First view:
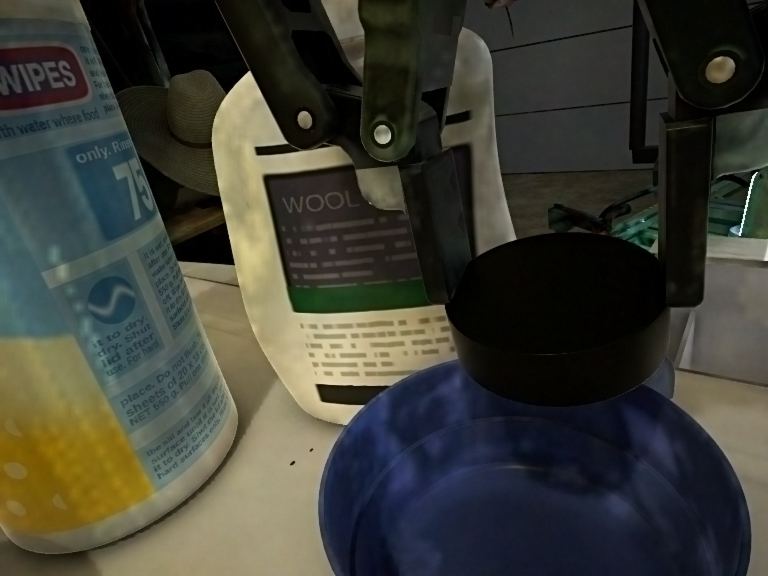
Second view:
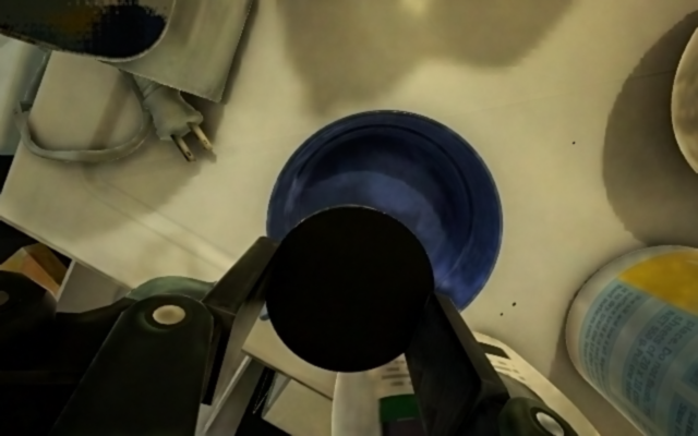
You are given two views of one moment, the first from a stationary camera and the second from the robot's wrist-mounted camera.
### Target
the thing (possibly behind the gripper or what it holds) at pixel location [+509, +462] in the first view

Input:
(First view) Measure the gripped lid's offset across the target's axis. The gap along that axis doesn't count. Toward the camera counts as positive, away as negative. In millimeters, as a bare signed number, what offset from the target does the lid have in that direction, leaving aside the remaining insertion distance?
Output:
-7
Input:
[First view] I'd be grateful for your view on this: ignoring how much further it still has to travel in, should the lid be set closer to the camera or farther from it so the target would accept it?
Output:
closer
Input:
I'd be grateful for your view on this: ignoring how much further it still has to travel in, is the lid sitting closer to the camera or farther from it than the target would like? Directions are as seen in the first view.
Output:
farther
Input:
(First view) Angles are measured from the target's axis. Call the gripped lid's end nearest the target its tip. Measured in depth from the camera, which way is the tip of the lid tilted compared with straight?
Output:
Away from the camera
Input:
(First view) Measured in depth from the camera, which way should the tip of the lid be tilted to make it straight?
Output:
Toward the camera
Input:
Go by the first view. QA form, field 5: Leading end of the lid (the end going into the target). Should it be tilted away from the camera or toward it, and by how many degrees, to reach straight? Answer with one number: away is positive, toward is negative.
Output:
-7°
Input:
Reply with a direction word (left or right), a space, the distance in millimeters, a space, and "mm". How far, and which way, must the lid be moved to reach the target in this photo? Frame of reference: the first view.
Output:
left 13 mm
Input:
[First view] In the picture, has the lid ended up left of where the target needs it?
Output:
No
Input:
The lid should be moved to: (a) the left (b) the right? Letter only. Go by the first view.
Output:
a
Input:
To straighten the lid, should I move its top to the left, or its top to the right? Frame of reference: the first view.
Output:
Top to the right
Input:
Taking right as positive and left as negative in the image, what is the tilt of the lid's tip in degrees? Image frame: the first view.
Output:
4°
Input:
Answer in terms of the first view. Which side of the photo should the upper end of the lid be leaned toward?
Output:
The right.
